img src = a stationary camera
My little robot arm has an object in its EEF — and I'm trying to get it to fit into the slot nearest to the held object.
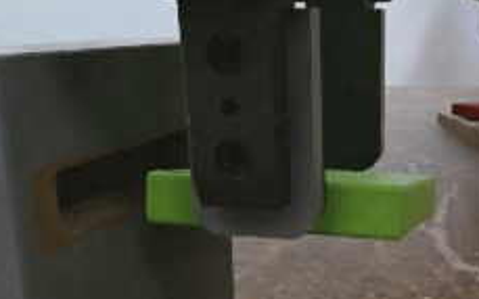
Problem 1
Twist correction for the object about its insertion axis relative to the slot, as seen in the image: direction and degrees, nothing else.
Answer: counterclockwise 10°
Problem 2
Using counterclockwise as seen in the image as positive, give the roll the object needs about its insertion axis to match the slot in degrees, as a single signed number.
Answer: 10
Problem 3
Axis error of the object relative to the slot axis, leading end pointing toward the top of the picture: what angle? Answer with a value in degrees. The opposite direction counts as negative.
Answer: -1
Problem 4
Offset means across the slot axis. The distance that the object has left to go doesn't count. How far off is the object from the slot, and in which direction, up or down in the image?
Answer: 2 mm down
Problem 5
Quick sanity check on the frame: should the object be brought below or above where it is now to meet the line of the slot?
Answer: Above
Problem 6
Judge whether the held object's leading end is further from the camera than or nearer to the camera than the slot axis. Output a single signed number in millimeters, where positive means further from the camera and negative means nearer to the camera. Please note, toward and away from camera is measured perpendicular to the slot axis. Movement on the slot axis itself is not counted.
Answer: 14
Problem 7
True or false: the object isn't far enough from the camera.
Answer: False
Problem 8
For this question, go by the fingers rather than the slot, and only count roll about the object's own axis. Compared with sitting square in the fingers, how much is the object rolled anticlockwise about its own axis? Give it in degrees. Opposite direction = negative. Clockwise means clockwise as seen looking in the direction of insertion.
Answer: -10
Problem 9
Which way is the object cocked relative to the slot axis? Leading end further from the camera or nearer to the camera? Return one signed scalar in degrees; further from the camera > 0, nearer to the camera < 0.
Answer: 0
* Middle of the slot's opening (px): (138, 174)
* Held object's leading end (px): (201, 189)
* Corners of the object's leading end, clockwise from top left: (144, 170), (244, 165), (243, 203), (143, 223)
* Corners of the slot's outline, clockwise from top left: (54, 171), (194, 126), (197, 176), (62, 240)
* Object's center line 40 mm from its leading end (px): (381, 201)
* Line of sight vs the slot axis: 59°
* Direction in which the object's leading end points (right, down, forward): [-0.97, -0.07, 0.22]
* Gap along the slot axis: 7 mm
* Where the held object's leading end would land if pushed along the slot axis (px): (171, 187)
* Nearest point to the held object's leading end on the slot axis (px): (172, 176)
